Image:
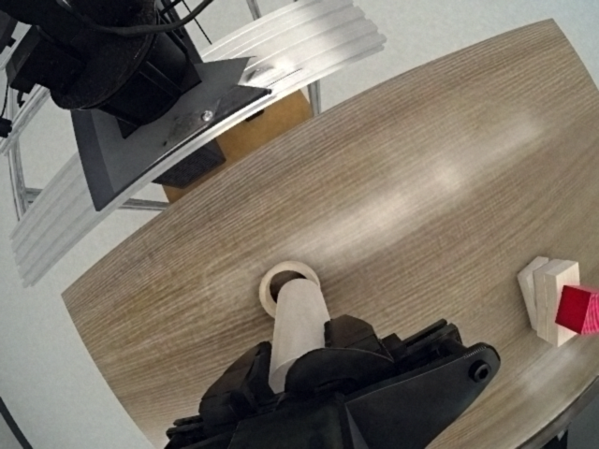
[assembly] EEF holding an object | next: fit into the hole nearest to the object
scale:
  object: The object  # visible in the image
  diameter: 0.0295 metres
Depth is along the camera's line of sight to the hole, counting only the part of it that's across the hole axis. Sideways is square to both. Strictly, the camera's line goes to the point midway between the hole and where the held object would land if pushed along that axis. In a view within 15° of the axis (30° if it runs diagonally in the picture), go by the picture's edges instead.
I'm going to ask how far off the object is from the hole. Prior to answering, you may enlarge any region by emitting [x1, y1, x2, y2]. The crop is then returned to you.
[220, 220, 350, 350]
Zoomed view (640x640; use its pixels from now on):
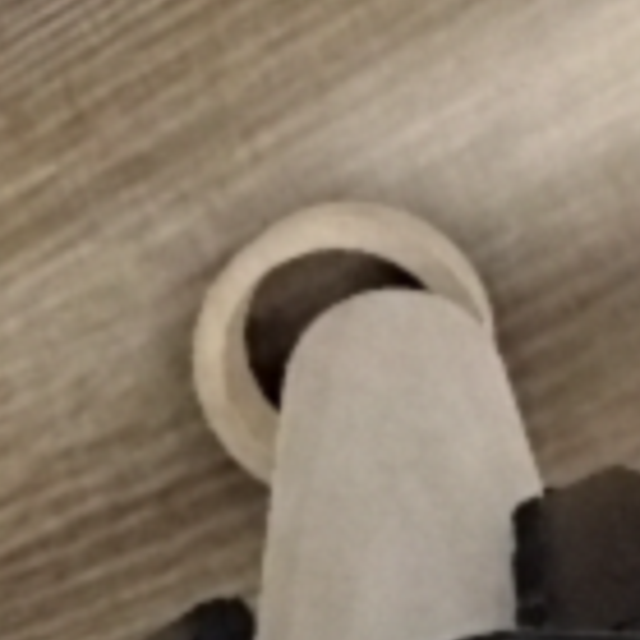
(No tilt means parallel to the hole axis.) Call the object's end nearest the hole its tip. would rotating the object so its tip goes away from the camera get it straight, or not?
yes
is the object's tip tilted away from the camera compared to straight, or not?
no
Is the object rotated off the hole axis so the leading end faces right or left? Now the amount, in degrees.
9° left
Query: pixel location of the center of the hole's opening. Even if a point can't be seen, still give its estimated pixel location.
[339, 366]
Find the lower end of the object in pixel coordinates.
[394, 392]
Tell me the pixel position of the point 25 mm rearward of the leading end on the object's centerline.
[402, 468]
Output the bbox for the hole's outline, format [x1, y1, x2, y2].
[223, 249, 459, 479]
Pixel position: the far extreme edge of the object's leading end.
[354, 485]
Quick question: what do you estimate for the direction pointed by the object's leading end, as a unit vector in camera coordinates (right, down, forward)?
[-0.03, -0.10, 0.99]
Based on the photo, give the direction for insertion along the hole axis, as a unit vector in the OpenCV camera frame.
[0.09, -0.01, 1.00]
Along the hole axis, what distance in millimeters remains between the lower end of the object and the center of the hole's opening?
2.7 mm
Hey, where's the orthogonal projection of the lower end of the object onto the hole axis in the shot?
[337, 372]
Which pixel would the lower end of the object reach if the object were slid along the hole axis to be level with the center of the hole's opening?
[396, 386]
